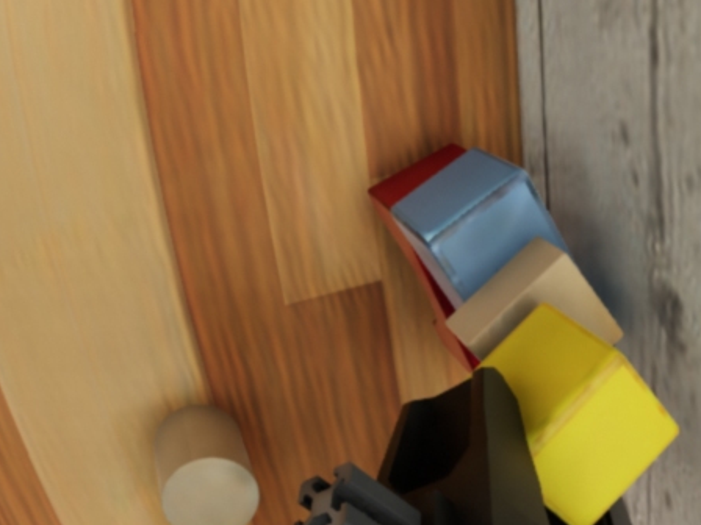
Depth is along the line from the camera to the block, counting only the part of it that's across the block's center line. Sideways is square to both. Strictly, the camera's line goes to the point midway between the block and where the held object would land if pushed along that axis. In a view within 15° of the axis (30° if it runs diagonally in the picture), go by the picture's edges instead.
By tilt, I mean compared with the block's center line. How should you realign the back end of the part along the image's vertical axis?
Tilt it down
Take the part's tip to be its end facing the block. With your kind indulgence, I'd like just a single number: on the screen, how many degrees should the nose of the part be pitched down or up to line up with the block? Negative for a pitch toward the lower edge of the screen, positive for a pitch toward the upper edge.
+1.5°
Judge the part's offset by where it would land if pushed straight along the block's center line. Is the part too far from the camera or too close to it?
Too close to the camera, by 2 mm.
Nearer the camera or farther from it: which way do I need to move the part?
Farther from it.
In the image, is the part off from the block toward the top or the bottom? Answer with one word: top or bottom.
bottom
